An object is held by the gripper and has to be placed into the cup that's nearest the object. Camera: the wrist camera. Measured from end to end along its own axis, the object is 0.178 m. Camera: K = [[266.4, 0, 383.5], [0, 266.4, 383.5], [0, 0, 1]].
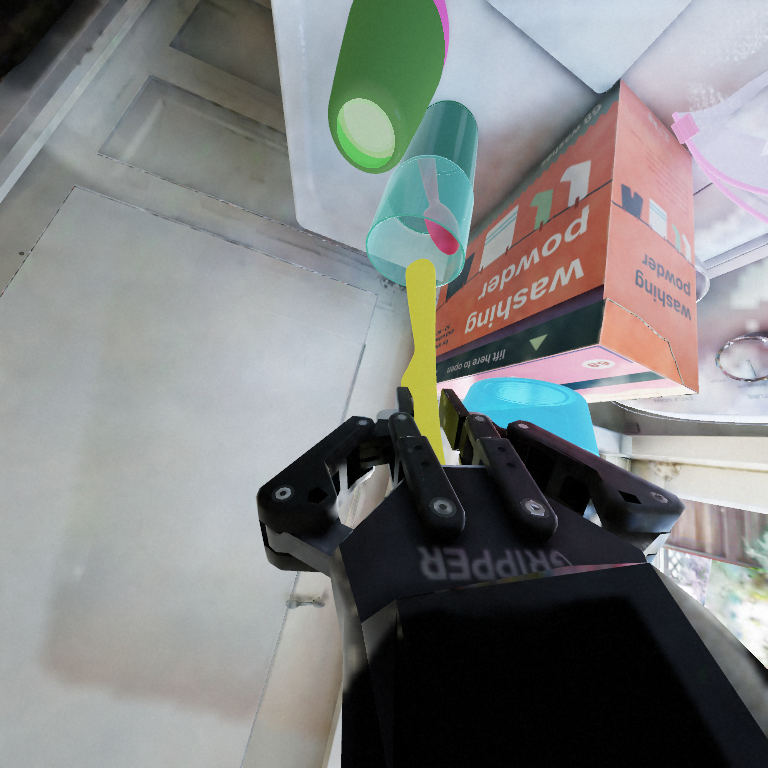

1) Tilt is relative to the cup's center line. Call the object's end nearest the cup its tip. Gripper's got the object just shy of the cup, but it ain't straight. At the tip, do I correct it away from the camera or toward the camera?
Toward
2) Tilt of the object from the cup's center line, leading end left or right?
left
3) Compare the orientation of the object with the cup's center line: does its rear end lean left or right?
right
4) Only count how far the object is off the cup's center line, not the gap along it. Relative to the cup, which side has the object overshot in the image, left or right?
Right
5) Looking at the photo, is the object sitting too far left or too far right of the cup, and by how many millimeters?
Too far right, 7 mm
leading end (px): (421, 259)
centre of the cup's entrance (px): (413, 257)
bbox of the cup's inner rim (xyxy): [367, 215, 462, 287]
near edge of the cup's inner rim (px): (423, 217)
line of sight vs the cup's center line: 50.4°
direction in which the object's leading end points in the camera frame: [0.04, -0.91, 0.41]
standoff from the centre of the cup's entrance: 2 mm
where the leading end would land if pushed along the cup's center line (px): (422, 257)
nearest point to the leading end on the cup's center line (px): (413, 259)
